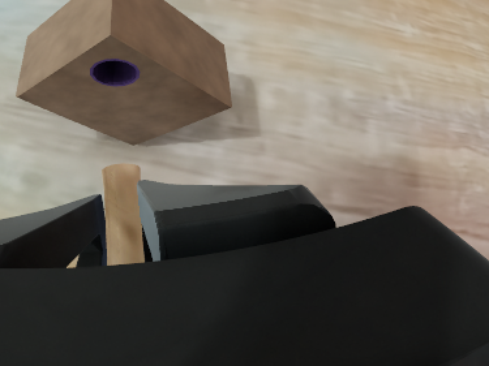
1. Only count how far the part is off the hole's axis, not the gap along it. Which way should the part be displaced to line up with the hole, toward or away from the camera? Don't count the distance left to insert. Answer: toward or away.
toward
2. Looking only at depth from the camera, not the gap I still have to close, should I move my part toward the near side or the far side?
Toward the near side.
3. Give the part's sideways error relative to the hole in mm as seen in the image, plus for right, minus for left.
+3.4 mm
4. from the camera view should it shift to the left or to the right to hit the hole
to the left
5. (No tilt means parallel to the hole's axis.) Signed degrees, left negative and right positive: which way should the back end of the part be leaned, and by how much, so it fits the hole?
-7°
